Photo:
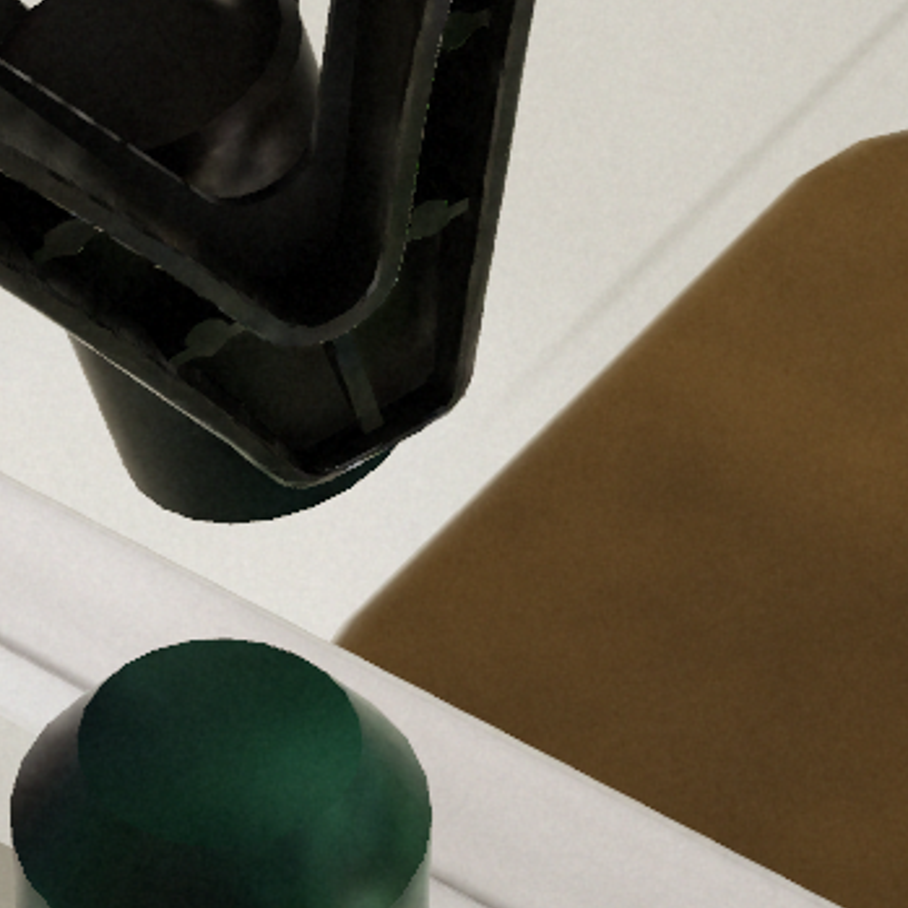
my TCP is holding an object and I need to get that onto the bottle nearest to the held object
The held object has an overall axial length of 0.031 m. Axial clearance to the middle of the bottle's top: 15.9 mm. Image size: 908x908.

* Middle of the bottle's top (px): x=219, y=740
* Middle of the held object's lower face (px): x=270, y=406
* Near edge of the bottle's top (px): x=219, y=856
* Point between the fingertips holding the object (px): x=277, y=326
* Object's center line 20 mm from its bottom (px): x=185, y=188
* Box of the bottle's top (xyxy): [68, 632, 371, 854]
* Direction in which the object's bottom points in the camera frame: [0.29, 0.66, 0.69]
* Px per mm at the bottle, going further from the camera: 11.0
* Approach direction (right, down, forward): [0.03, 0.71, 0.70]
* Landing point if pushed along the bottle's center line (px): x=270, y=576
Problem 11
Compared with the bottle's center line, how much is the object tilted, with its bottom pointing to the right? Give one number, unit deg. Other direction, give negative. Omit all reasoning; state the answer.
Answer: 15.6
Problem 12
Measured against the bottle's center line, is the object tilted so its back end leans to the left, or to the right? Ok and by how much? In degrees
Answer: 15.6° left
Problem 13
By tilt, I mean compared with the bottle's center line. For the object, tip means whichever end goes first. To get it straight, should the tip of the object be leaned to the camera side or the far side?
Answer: Lean it 1.7° to the camera side.
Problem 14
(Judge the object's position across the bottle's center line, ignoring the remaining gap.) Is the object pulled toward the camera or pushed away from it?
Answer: pushed
